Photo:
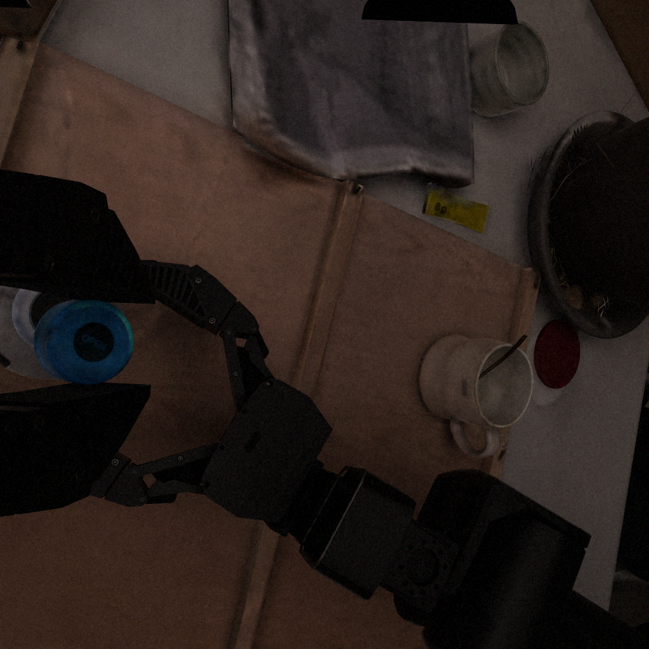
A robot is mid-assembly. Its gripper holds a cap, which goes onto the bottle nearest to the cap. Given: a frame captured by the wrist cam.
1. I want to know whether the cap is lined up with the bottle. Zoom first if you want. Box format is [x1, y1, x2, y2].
[0, 200, 190, 390]
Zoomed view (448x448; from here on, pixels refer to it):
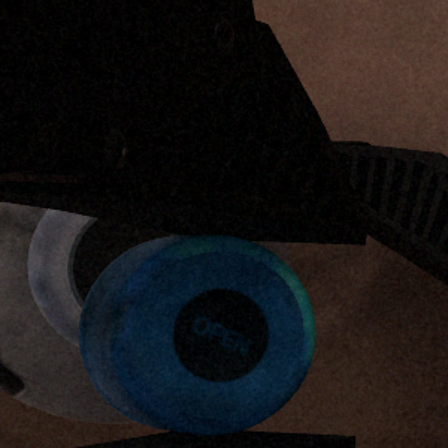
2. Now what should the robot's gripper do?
Tilt the cap's tail end 11° to the left and 2° toward the bottom of the picture, pivoting on its leading end. Move the cap 4 mm to the left and 10 mm toward the top of the picture. Then push it straight on.
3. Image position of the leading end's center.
[183, 332]
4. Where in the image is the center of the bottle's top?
[147, 268]
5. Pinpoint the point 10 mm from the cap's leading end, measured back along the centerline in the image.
[205, 334]
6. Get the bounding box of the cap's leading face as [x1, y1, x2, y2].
[77, 236, 279, 429]
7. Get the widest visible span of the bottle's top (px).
167
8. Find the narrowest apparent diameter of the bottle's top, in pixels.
151
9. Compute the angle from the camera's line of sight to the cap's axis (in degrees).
18
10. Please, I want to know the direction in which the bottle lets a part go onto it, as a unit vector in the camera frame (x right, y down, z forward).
[-0.52, -0.04, 0.85]
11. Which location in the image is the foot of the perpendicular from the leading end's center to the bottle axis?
[154, 270]
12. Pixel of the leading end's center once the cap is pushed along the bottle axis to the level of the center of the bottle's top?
[175, 328]
